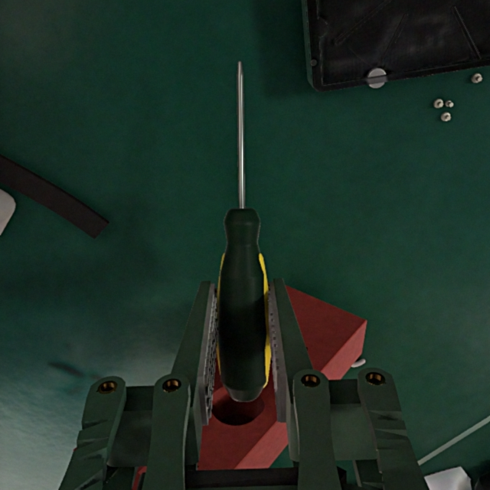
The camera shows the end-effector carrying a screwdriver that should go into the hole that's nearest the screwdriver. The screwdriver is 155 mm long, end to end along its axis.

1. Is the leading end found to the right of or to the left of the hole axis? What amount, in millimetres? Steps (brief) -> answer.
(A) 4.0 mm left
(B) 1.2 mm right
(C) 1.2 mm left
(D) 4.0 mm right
Leading end at x=244, y=396, hole at x=236, y=403
Gap along the axis ≈ 2.4 mm
Pushed straight in, it lands at x=244, y=400
Its miss has a component of 8.1 px to the right
Scale that way ≈ 2.03 px/mm
Offset = 8.1 / 2.03 = 4.0 mm
=> D
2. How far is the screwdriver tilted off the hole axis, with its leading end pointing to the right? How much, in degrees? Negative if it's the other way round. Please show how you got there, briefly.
Leading end at x=244, y=396
50 mm back along its center line: x=243, y=299
If it were straight, that would be at x=242, y=316
The difference has a component of 1.3 px to the right
At about 2.21 px/mm, that's 1.3 / 2.21 = 0.6 mm
Its back end leans asin(0.6 / 50) = 1° that way, so its leading end points to the left
=> -1
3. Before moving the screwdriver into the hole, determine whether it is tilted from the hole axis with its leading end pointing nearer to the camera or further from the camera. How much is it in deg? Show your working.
If it were straight, the screwdriver would be seen about 41° from end-on
It's seen about 60° from end-on
Its back end leans 60 - 41 = 19° further from the camera, so its leading end points nearer to the camera
=> 19° nearer
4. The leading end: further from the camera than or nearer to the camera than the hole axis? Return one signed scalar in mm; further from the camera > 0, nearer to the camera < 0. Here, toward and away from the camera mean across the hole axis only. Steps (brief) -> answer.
Leading end at x=244, y=396, hole at x=236, y=403
Gap along the axis ≈ 2.4 mm
Pushed straight in, it lands at x=244, y=400
Its miss has a component of 2.7 px further from the camera
Scale that way ≈ 1.65 px/mm
Offset = 2.7 / 1.65 = 1.6 mm
=> 1.6
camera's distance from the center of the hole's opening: 22.4 cm
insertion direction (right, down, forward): [0.01, 0.87, 0.49]
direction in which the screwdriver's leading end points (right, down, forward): [0.01, 0.98, 0.19]
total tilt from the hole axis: 19°
